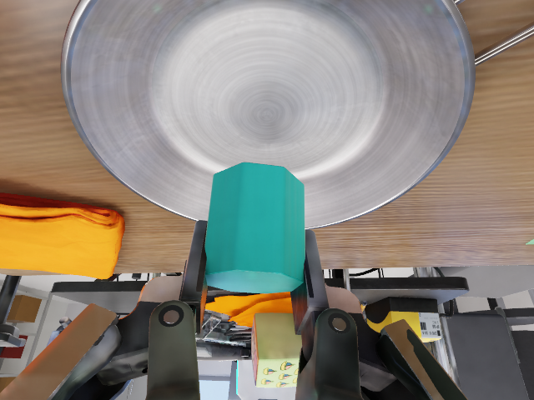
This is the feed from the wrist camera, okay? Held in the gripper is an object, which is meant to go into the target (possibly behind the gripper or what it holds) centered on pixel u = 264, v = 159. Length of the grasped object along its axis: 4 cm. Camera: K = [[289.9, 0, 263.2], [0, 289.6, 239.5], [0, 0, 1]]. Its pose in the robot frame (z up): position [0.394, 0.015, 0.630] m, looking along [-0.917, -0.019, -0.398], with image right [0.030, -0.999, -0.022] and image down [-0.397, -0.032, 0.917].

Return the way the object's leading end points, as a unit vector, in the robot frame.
[0.05, -0.02, -1.00]

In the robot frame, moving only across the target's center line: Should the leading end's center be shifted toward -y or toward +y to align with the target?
-y

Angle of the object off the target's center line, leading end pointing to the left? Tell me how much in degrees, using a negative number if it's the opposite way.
-1

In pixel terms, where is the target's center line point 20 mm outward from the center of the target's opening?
[263, 203]

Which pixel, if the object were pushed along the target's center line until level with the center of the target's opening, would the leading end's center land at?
[258, 176]

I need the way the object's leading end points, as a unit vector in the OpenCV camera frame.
[0.04, -0.94, 0.35]

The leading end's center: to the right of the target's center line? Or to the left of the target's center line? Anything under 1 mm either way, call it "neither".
Left

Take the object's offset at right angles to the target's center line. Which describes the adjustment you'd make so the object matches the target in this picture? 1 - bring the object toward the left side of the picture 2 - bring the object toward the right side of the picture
2

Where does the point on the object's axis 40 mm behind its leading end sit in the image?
[252, 283]

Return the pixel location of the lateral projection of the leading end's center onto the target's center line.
[264, 173]

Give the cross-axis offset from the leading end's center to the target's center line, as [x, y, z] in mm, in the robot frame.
[11.6, -2.6, 0.0]

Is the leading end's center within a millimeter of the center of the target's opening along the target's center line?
No

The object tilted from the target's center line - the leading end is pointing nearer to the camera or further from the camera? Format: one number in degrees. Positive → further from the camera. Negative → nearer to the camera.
-3

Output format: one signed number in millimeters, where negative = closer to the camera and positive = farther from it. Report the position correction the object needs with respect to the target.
-11.6

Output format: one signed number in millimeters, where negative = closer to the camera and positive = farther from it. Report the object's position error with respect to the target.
11.6

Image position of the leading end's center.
[257, 189]
